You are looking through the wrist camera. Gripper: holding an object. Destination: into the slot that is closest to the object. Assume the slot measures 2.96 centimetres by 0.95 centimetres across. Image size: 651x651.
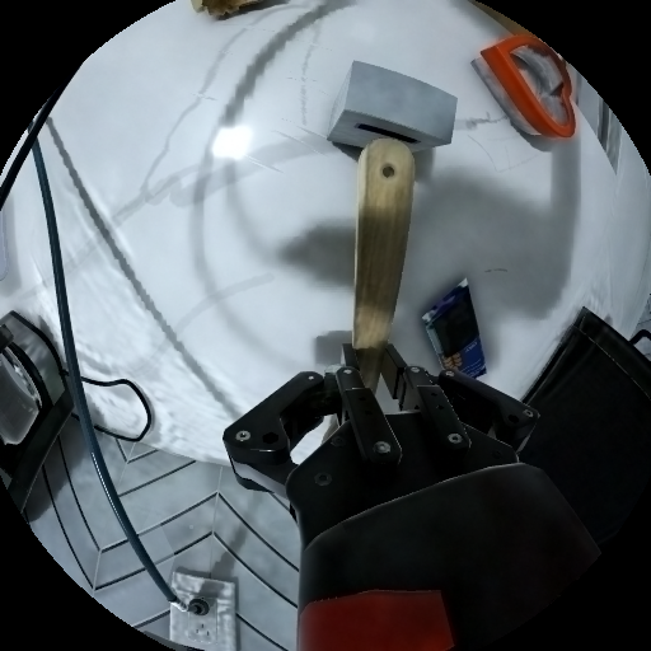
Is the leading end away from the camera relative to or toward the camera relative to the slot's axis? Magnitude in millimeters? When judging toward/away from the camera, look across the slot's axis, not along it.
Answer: Hard to tell from this view: somewhere between 1.0 mm toward and 10.0 mm away. A closer look or another angle would help.

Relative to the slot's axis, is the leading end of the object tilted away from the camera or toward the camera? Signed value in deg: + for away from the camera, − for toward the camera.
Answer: -3

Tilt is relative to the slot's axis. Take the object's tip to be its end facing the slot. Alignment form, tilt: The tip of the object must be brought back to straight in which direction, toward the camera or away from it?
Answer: The tip must be brought back 3° away from the camera.
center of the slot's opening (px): (387, 133)
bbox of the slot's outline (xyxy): [356, 123, 418, 143]
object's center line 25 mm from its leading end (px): (385, 184)
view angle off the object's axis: 77°
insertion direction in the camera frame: [0.16, -0.86, -0.49]
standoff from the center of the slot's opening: 2.5 mm
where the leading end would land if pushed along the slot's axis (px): (388, 134)
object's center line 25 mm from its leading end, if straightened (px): (379, 183)
